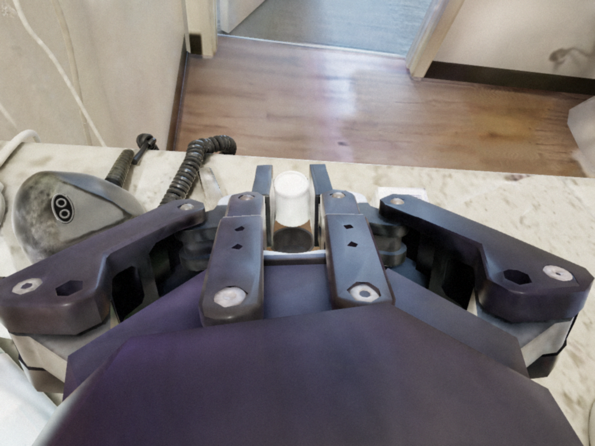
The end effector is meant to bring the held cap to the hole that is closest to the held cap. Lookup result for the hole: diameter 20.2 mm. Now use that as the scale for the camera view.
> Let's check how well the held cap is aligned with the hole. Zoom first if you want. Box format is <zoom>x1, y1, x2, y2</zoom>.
<zoom>210, 140, 370, 300</zoom>
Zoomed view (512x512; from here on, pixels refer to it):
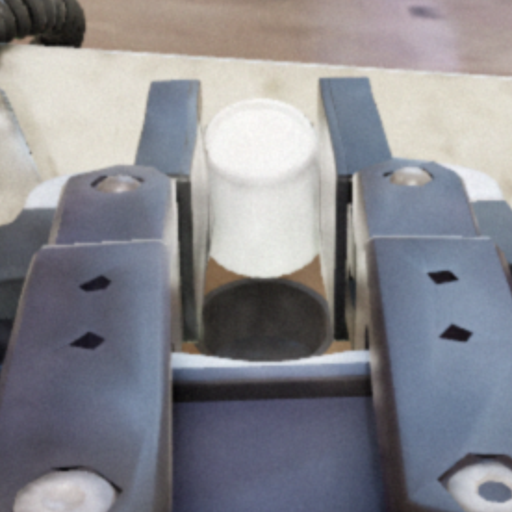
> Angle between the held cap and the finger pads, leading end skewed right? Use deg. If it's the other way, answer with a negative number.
1
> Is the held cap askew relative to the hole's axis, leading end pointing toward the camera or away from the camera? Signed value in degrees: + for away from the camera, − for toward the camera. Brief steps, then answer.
Leading end at [263, 229]
10 mm back along its center line: [261, 184]
If it were straight, that would be at [261, 171]
The difference has a component of 10.9 px toward the camera
At about 4.2 px/mm, that's 10.9 / 4.2 = 2.6 mm
Its rear end leans asin(2.6 / 10) = 15° that way, so its leading end points away from the camera
Answer: 15
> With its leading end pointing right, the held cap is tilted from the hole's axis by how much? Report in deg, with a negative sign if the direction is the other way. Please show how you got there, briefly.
Leading end at [263, 229]
10 mm back along its center line: [261, 184]
If it were straight, that would be at [261, 171]
The difference has a component of 0.3 px left
At about 7.28 px/mm, that's 0.3 / 7.28 = 0.0 mm
Its rear end leans asin(0.0 / 10) = 0° that way
Answer: 0
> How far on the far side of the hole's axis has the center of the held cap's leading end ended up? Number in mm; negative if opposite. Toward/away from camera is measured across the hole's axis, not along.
0.2
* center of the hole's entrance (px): [262, 323]
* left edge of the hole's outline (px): [196, 325]
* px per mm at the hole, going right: 6.5
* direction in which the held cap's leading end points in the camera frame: [0.01, 0.58, 0.81]
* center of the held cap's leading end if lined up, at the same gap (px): [260, 229]
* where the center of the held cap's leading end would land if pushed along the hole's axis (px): [265, 322]
